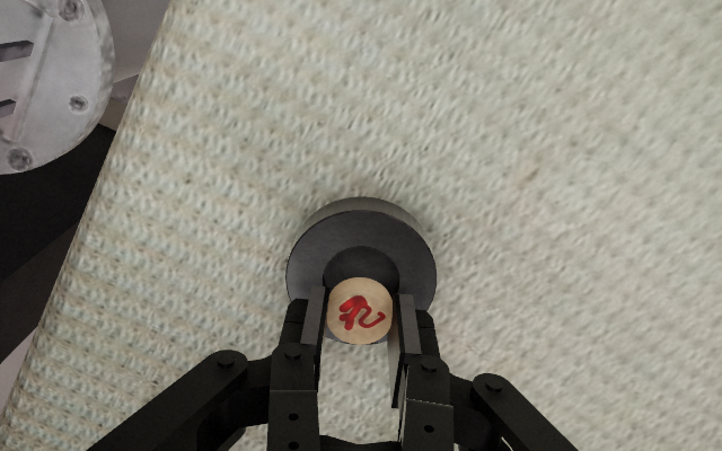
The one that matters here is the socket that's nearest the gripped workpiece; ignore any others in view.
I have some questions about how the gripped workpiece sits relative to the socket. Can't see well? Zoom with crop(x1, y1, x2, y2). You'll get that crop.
crop(290, 220, 440, 370)
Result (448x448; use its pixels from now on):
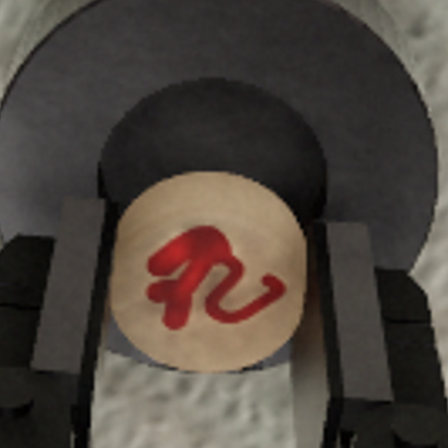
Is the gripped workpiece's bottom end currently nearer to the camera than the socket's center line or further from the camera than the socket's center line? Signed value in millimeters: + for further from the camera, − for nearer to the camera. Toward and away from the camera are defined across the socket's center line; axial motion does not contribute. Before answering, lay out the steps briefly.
Leading end at [208, 246], socket at [212, 184]
Gap along the axis ≈ 3.4 mm
Pushed straight in, it lands at [209, 233]
Its miss has a component of 49.7 px further from the camera
Scale that way ≈ 7.02 px/mm
Offset = 49.7 / 7.02 = 7.1 mm
Answer: +7.1
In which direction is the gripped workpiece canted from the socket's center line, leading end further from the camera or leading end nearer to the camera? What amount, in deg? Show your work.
Leading end at [208, 246]
10 mm back along its center line: [207, 295]
If it were straight, that would be at [207, 288]
The difference has a component of 7.7 px further from the camera
At about 7.24 px/mm, that's 7.7 / 7.24 = 1.1 mm
Its rear end leans asin(1.1 / 10) = 6° that way, so its leading end points nearer to the camera
Answer: Nearer, 6°
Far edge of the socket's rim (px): [209, 284]
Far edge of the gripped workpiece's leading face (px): [206, 323]
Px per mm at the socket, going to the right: 8.0
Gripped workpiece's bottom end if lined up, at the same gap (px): [212, 196]
